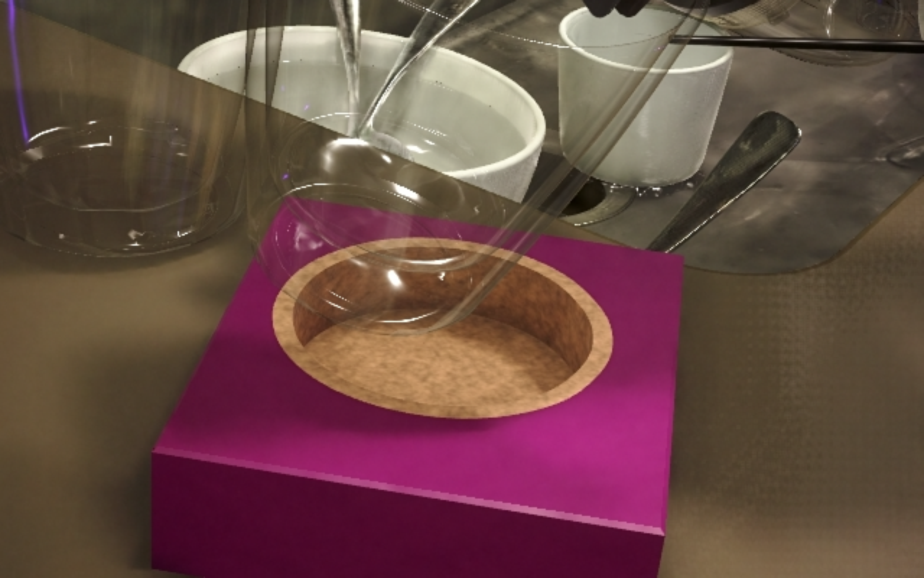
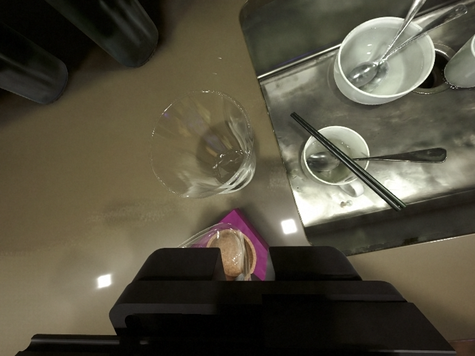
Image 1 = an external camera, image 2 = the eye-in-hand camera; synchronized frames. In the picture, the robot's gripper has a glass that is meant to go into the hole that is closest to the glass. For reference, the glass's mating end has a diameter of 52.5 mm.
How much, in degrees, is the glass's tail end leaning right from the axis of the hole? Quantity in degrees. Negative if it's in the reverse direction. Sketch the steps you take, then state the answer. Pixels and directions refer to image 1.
Leading end at [363, 254]
50 mm back along its center line: [446, 42]
If it were straight, that would be at [381, 4]
The difference has a component of 67.9 px right
At about 5.81 px/mm, that's 67.9 / 5.81 = 11.7 mm
Its tail end leans asin(11.7 / 50) = 14° that way, so its leading end points left
Answer: 14
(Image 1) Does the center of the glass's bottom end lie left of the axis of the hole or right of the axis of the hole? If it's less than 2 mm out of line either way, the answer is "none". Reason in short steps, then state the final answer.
Leading end at [363, 254], hole at [443, 320]
Gap along the axis ≈ 5.8 mm
Pushed straight in, it lands at [361, 281]
Its miss has a component of 84.6 px left
Scale that way ≈ 5.33 px/mm
Offset = 84.6 / 5.33 = 15.9 mm
Answer: Left
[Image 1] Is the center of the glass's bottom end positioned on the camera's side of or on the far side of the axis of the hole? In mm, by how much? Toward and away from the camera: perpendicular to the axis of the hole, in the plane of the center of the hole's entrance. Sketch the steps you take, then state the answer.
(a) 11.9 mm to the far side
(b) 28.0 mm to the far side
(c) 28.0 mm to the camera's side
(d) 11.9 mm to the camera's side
Image 1: leading end at [363, 254], hole at [443, 320]
Image 2: leading end at [225, 240], hole at [229, 256]
Let g be the gap along the axis, d the offset away from image 1's camera, and s the offset to the right in image 1
s ≈ -15.9 mm
In image 1 it looks 10.9 mm out along the axis: 0.85 g + 0.52 d + 0.02 s = 10.9
In image 2 it looks -8.8 mm out along the axis: 0.39 g - 0.92 d + 0.01 s = -8.8
Solving: g = 5.9 mm, d = 11.9 mm
Answer: a
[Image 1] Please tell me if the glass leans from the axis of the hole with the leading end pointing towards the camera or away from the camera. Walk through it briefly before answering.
If it were straight, the glass would be seen about 61° from end-on
It's seen about 51° from end-on
Its tail end leans 61 - 51 = 10° towards the camera, so its leading end points away from the camera
Answer: Away
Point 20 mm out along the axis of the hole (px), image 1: [452, 225]
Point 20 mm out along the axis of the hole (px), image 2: [224, 262]
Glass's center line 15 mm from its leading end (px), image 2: [222, 247]
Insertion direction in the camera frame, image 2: [0.23, 0.12, 0.97]
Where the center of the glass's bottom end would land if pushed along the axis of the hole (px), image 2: [226, 239]
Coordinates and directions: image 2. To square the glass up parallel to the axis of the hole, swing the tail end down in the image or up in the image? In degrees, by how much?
Up, 17 degrees
